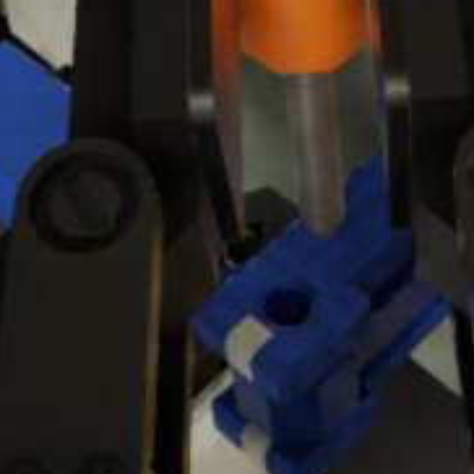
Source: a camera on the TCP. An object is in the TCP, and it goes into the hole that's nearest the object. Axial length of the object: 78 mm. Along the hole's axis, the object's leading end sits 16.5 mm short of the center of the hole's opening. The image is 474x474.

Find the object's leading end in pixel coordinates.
(323, 230)
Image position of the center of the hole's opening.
(286, 302)
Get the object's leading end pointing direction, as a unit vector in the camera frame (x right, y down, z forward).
[0.08, 0.80, 0.60]
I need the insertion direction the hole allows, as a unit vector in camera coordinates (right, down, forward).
[0.07, 0.79, 0.61]
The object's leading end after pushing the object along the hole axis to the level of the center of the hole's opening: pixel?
(330, 307)
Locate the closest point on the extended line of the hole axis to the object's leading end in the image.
(277, 226)
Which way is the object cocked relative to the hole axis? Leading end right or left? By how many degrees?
right, 1 degree
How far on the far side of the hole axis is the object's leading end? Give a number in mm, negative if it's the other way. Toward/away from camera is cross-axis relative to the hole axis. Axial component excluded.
-1.6
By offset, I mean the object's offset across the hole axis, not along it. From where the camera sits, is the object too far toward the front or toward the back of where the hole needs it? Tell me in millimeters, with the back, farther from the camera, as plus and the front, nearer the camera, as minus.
-1.6 mm
